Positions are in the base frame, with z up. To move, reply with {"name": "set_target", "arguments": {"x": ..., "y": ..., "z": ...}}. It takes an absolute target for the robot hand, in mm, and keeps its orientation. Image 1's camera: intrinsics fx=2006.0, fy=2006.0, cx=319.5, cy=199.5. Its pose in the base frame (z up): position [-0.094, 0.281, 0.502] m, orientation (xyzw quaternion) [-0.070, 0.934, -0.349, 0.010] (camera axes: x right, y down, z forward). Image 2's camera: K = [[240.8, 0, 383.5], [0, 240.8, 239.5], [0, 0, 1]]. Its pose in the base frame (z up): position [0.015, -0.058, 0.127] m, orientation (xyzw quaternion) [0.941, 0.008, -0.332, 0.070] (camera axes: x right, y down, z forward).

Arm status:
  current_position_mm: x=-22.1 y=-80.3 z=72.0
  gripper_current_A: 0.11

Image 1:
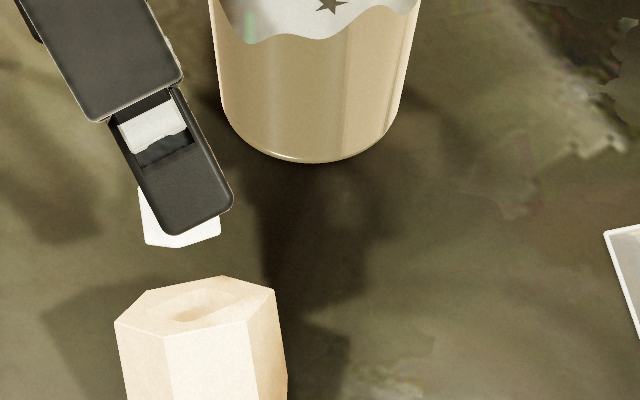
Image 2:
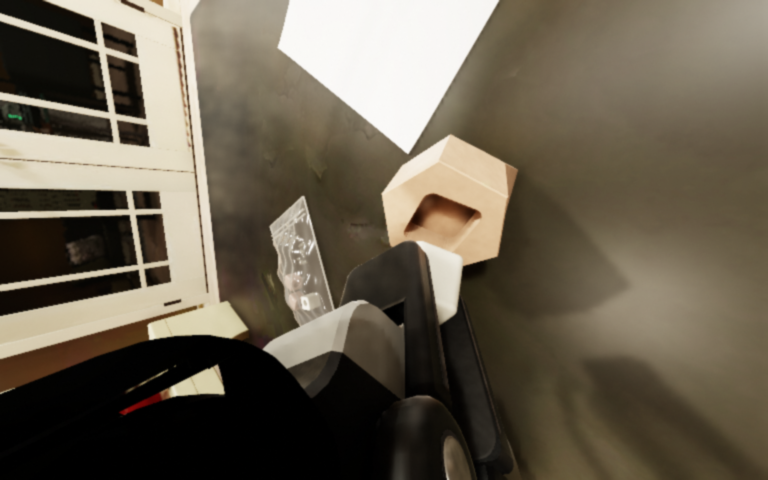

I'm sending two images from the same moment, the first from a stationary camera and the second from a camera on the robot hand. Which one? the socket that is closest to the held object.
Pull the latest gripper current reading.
0.11 A

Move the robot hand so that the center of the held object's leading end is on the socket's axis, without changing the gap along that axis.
{"name": "set_target", "arguments": {"x": -22.0, "y": -80.4, "z": 71.9}}

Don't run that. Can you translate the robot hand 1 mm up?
{"name": "set_target", "arguments": {"x": -22.1, "y": -80.3, "z": 73.0}}
